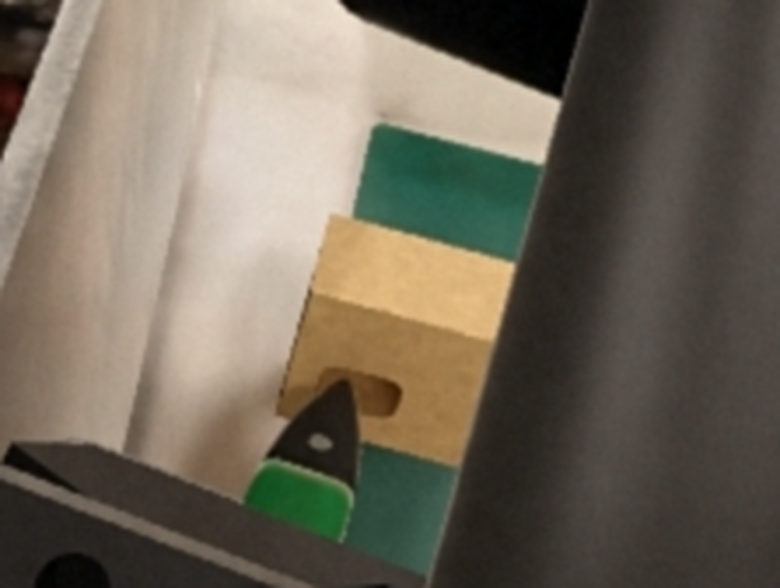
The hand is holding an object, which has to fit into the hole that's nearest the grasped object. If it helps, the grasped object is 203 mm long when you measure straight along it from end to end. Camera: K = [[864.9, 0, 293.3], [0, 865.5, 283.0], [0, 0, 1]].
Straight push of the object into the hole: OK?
Not yet. Swing the object's rear end 7° right, pivoting on its leading end. Move the object 4 mm right and 8 mm to the far side. Then push it straight in.
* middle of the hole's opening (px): [358, 393]
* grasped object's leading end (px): [345, 382]
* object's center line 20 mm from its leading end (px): [325, 434]
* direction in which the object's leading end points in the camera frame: [0.27, -0.49, 0.83]
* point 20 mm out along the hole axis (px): [350, 445]
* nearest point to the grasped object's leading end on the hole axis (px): [356, 409]
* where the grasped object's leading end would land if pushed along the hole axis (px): [347, 366]
